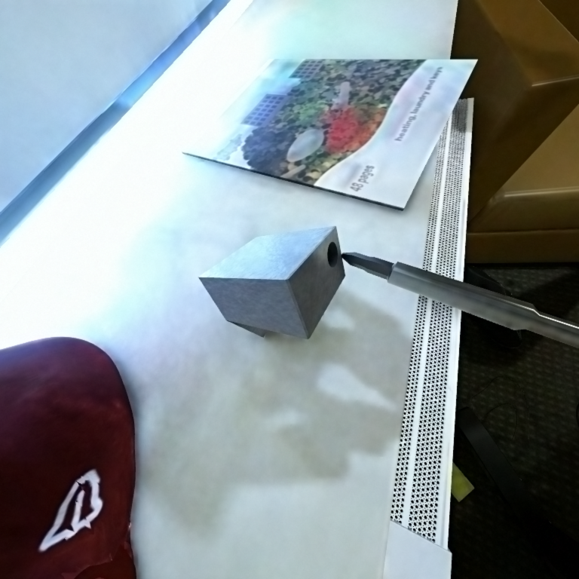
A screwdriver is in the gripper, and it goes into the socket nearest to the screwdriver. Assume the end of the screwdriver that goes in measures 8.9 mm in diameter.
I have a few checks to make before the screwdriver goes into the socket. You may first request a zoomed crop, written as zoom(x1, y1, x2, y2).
zoom(310, 180, 420, 290)
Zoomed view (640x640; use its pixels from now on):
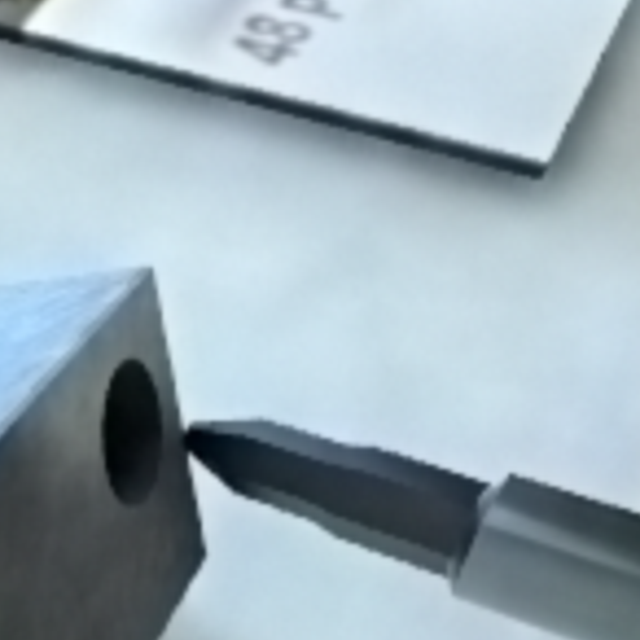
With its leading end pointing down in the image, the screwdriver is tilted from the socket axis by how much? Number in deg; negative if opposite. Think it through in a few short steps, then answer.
Leading end at (187, 435)
20 mm back along its center line: (456, 527)
If it were straight, that would be at (481, 420)
The difference has a component of 107.1 px down in the image
At about 15.05 px/mm, that's 107.1 / 15.05 = 7.1 mm
Its back end leans asin(7.1 / 20) = 21° that way, so its leading end points up in the image
=> -21
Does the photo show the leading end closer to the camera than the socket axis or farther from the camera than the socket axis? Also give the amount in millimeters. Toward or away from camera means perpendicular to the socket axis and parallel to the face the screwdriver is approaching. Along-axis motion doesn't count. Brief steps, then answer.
Leading end at (187, 435), socket at (133, 434)
Gap along the axis ≈ 0.4 mm
Pushed straight in, it lands at (182, 435)
Its miss has a component of 49.0 px farther from the camera
Scale that way ≈ 5.22 px/mm
Offset = 49.0 / 5.22 = 9.4 mm
=> farther, 9.4 mm
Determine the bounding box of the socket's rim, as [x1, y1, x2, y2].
[102, 358, 161, 509]
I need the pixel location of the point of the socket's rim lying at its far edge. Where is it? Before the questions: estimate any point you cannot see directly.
(161, 433)
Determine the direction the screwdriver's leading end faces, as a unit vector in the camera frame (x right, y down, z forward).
[-0.79, -0.40, 0.47]
